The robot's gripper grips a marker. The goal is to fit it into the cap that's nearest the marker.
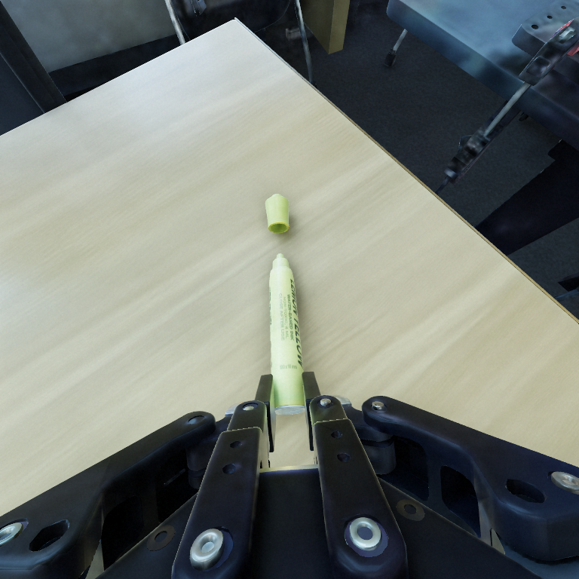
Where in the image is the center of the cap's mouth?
(278, 228)
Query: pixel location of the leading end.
(280, 253)
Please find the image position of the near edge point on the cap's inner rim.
(278, 223)
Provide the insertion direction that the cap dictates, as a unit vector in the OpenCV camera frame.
[-0.07, -0.95, 0.30]
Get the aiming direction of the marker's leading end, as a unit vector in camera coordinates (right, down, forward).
[-0.07, -0.80, 0.59]
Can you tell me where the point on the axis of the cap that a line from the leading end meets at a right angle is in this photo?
(279, 248)
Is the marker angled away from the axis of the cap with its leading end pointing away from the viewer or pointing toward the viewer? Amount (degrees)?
19° away
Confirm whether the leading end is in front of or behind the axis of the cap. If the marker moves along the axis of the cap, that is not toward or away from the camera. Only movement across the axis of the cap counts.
Behind
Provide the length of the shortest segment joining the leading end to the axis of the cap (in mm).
8.7
